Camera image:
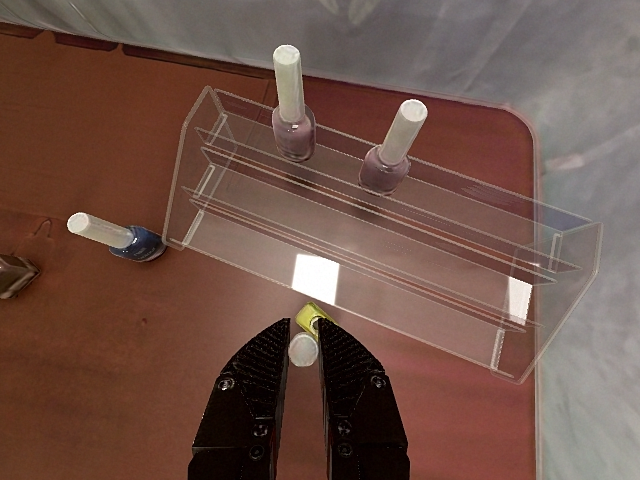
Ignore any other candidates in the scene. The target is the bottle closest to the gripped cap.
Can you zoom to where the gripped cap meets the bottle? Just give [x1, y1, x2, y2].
[250, 300, 350, 400]
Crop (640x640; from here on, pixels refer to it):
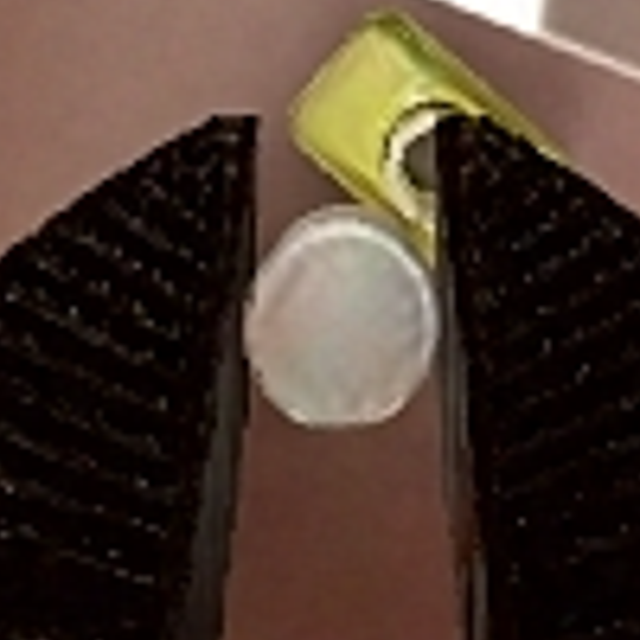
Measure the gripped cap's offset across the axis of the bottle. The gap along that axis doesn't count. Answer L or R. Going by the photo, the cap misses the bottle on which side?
L
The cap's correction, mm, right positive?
9 mm
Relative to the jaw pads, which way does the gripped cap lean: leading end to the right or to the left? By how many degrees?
0.2° right
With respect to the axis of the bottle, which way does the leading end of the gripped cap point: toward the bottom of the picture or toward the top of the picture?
Down
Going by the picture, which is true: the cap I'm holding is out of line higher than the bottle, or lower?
lower
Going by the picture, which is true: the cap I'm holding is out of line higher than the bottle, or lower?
lower
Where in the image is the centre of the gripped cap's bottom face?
(346, 292)
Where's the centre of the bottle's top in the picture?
(437, 169)
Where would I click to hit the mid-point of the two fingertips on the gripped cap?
(345, 234)
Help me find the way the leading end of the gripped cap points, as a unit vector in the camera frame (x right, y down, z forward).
[-0.04, 0.30, 0.95]
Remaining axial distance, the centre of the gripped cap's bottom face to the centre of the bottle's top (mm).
Hard to tell from nearly end-on: about 12 to 33 mm. A side view would settle it.
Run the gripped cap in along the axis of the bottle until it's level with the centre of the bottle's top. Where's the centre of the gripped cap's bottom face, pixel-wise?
(353, 265)
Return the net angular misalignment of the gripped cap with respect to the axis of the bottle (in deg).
3.2
